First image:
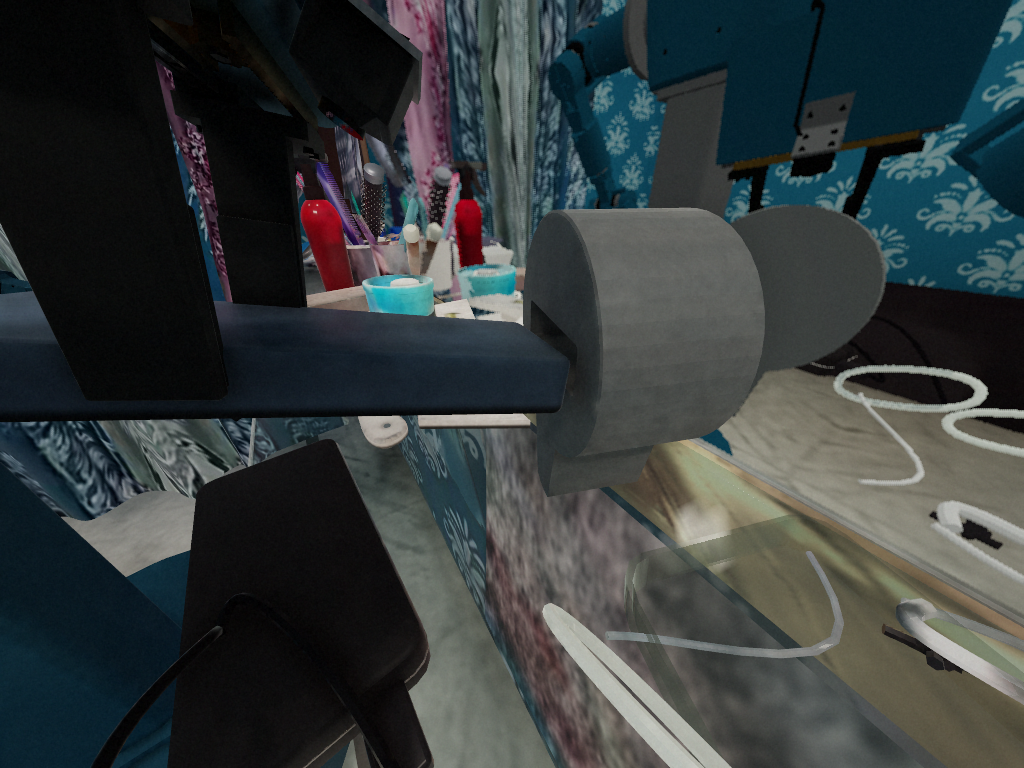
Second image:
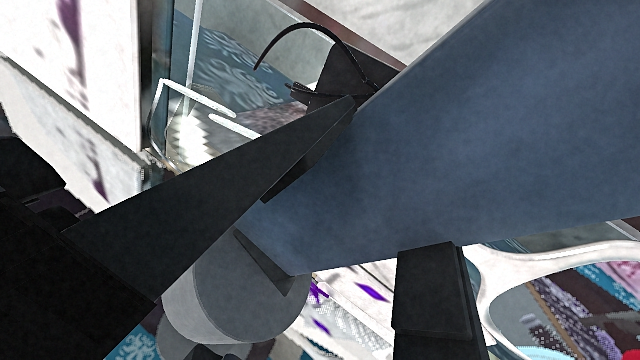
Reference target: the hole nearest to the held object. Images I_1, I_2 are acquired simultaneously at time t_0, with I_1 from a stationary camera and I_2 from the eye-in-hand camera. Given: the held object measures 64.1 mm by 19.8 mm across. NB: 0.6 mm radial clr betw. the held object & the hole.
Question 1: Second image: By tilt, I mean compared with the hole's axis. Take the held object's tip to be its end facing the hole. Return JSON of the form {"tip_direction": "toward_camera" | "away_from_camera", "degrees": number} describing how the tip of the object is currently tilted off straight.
{"tip_direction": "away_from_camera", "degrees": 9.7}

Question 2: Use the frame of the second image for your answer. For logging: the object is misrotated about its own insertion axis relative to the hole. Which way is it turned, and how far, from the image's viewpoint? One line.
counterclockwise 6.8 degrees

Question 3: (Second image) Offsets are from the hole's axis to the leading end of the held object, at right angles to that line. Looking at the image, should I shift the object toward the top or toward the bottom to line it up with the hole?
Shift it toward the bottom of the image.

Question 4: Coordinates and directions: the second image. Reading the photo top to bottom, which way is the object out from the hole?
Toward the top

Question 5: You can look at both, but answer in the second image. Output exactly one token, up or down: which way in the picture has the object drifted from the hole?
up
